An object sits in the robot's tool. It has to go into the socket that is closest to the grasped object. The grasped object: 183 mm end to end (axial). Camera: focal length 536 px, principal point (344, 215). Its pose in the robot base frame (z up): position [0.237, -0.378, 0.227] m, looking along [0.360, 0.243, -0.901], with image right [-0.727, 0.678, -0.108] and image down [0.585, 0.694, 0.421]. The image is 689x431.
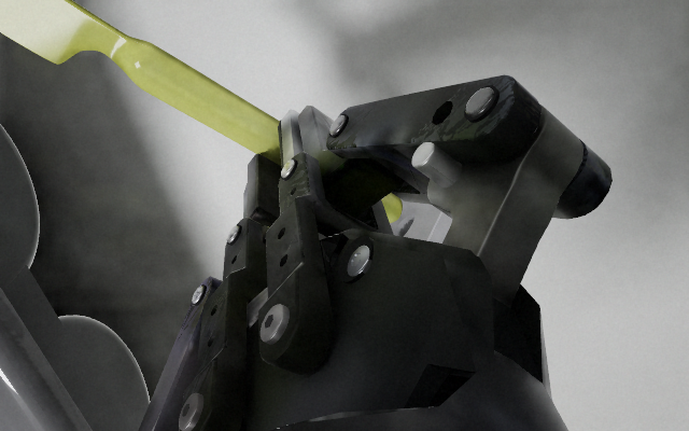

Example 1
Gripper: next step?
Swing the object's back end 4° away from the camera, pivoting on its leading end. Move the object 3.9 mm down in the image and 2.4 mm away from the camera. Then push it straight in.
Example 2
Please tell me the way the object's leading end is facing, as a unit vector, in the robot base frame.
[-0.13, 0.93, -0.34]
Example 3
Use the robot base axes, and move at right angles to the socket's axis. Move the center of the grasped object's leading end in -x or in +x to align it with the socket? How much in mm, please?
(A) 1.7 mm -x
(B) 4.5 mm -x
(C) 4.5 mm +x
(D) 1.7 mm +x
C
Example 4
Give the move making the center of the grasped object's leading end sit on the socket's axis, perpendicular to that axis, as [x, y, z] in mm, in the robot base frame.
[4.5, 0.7, -0.6]
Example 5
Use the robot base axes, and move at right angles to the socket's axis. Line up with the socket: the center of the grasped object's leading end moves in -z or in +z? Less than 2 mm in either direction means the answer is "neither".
neither
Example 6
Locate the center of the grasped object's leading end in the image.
(396, 214)
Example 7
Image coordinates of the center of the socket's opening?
(402, 229)
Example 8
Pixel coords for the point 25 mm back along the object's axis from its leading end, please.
(345, 184)
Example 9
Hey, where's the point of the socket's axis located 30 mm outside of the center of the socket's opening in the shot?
(339, 194)
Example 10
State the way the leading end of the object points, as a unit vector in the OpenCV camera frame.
[0.77, 0.43, 0.48]
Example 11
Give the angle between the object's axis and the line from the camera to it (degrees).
56
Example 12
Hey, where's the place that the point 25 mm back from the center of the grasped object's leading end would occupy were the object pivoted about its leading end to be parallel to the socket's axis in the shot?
(342, 184)
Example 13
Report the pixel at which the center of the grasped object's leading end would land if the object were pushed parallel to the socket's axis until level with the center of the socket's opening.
(409, 221)
